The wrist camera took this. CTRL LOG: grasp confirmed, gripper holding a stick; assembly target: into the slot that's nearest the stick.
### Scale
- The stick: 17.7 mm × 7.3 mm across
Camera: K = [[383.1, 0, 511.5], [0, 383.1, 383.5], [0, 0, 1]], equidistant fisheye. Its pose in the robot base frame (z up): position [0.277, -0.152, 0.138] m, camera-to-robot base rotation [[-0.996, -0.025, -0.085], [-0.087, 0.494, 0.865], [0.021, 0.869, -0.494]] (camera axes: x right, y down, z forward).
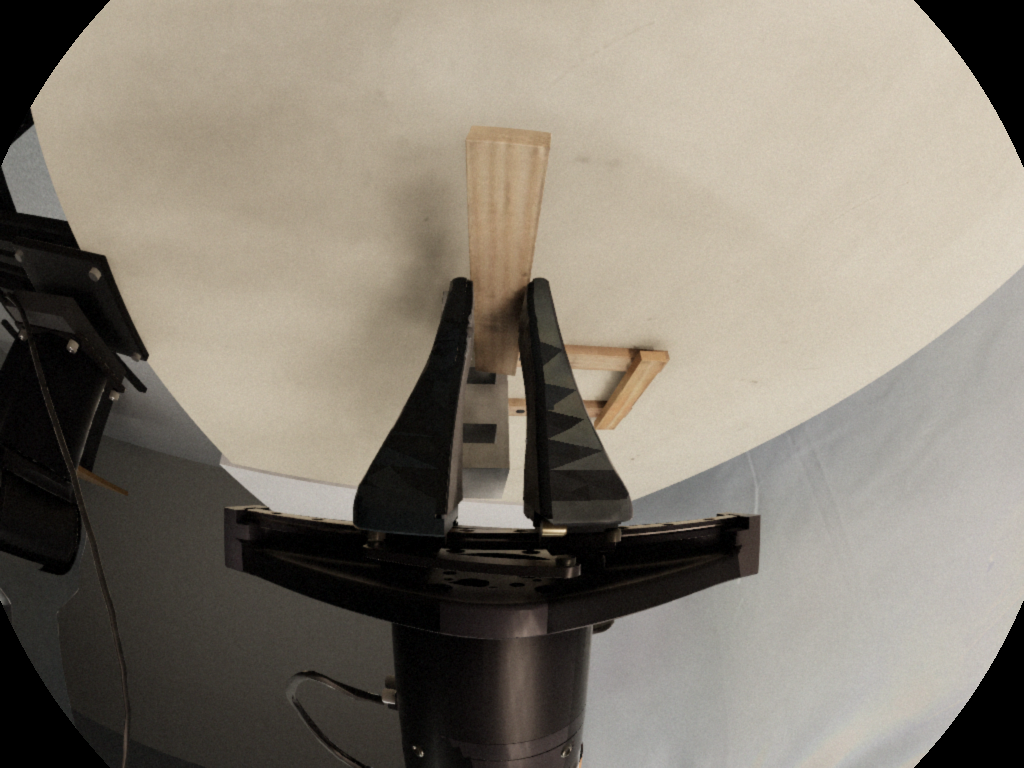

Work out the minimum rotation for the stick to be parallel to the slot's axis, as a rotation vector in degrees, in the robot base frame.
[6, 0, -2]
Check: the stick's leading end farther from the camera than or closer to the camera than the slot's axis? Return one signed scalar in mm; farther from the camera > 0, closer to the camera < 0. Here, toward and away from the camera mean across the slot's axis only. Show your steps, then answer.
Leading end at (496, 366), slot at (475, 375)
Gap along the axis ≈ 3.4 mm
Pushed straight in, it lands at (495, 370)
Its miss has a component of 5.9 px farther from the camera
Scale that way ≈ 1.92 px/mm
Offset = 5.9 / 1.92 = 3.1 mm
So: 3.1
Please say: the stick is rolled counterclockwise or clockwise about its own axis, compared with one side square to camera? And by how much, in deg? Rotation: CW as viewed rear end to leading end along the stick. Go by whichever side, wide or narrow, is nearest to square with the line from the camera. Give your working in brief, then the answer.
Across its leading end, its midline runs from (476, 363) to (516, 369)
Square to the camera, that would run from (476, 365) to (516, 367)
So it's rolled about 5° clockwise
So: Clockwise, 5 degrees
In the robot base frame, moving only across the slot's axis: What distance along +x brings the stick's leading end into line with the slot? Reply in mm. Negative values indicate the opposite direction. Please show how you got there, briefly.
Move right ≈ -9.1 mm, along [-1.00, 0.00, 0.03]
Move farther from the camera ≈ -3.1 mm, along [-0.03, 0.00, -1.00]
x: -9.1 × -1.0 + -3.1 × -0.03 = 9.2 mm
So: 9.2
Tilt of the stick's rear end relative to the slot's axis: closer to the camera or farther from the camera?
Closer
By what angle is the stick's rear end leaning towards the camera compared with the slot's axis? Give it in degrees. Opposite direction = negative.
6
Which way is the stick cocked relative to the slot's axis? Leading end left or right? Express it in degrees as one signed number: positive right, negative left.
1
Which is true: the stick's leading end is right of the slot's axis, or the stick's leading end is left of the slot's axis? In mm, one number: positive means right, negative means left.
9.1
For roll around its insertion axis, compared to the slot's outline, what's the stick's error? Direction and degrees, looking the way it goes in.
Clockwise 8°
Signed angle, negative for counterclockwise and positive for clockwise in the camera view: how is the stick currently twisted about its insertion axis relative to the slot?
8°
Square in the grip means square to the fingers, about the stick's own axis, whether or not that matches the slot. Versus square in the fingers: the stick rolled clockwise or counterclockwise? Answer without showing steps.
Clockwise
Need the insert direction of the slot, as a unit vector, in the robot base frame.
[0.00, 1.00, 0.00]
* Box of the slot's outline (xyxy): [453, 366, 496, 384]
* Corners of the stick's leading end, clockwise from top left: (477, 356), (517, 361), (515, 376), (475, 371)
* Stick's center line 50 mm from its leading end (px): (500, 297)
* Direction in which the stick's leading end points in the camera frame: [-0.06, 0.41, 0.91]
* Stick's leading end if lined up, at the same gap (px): (475, 371)
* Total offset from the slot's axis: 9.6 mm
